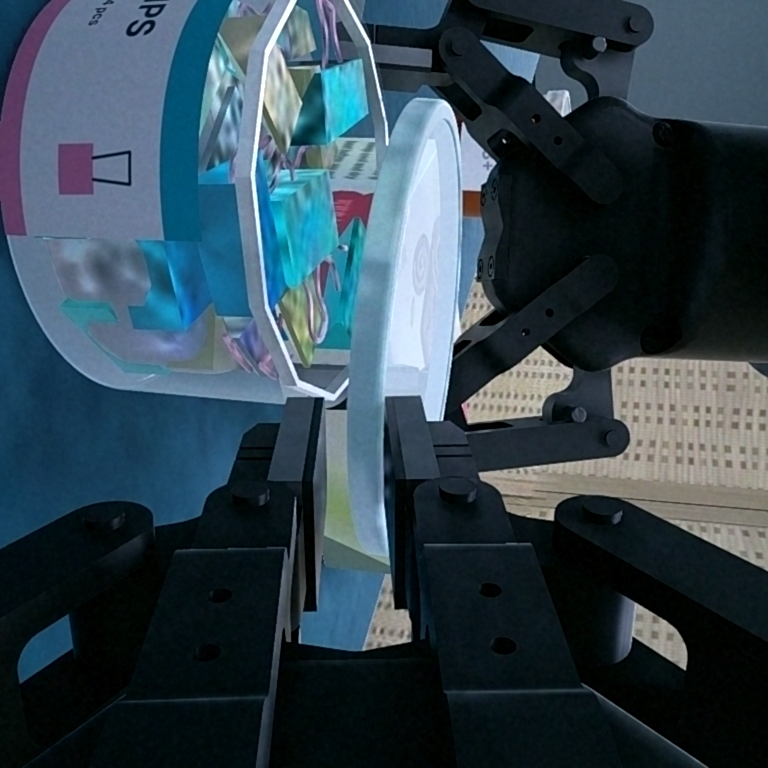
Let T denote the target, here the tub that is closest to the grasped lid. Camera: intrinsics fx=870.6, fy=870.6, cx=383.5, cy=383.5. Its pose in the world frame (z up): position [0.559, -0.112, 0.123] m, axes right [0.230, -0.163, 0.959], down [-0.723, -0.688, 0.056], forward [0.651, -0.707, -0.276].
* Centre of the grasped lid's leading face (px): (403, 330)
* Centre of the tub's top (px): (337, 199)
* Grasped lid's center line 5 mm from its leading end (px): (424, 332)
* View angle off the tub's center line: 70.6°
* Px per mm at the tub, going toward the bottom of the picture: 4.3
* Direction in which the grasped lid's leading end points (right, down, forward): [-0.98, -0.11, 0.19]
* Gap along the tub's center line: 17.5 mm
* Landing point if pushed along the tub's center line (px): (331, 327)
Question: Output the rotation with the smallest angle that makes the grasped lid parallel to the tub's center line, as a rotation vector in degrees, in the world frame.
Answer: [-6, -1, 0]
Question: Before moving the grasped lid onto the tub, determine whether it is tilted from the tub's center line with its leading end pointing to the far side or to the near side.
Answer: Near side
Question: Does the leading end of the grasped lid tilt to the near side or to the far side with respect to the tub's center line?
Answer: Near side
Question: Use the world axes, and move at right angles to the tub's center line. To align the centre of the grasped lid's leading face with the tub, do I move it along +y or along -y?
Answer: +y
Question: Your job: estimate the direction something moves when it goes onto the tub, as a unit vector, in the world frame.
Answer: [0.00, 0.00, -1.00]
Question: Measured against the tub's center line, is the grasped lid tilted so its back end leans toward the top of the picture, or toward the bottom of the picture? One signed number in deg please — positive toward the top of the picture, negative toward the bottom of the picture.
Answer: -4.0
